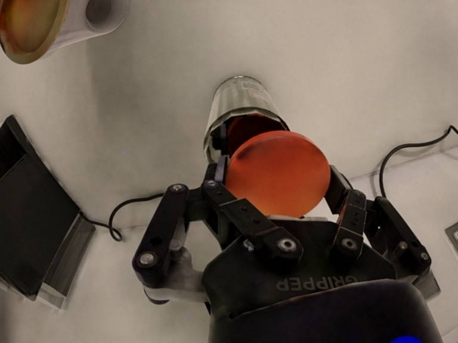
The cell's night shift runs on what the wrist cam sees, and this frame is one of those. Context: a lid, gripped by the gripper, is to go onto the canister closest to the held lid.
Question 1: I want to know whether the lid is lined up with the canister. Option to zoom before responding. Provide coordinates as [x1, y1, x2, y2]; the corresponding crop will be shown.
[170, 60, 370, 260]
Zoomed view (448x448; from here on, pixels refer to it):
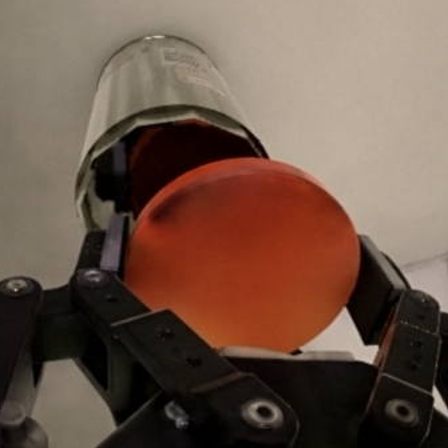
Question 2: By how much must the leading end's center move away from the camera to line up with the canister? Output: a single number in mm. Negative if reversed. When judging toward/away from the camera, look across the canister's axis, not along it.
-14.4
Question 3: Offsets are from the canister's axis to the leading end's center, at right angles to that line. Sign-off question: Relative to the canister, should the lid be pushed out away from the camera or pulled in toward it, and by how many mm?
In toward the camera, 14.4 mm
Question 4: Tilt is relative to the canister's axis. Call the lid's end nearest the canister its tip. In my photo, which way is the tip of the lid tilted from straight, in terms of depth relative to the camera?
Away from the camera
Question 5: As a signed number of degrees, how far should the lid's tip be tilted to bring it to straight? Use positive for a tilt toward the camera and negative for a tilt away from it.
+4°
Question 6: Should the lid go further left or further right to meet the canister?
left
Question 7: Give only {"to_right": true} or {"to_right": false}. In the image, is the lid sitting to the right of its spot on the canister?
{"to_right": true}
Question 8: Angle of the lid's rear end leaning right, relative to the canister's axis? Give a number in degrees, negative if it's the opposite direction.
-2
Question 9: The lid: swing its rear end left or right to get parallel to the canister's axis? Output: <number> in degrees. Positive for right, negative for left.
2
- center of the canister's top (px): (178, 213)
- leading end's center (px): (240, 264)
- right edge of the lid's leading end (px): (349, 241)
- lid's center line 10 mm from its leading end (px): (245, 283)
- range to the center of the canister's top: 16.2 cm
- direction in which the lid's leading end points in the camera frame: [0.05, -0.55, 0.84]
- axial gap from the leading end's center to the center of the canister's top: 16.2 mm
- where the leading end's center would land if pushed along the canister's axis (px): (232, 236)
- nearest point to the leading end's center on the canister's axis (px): (182, 241)
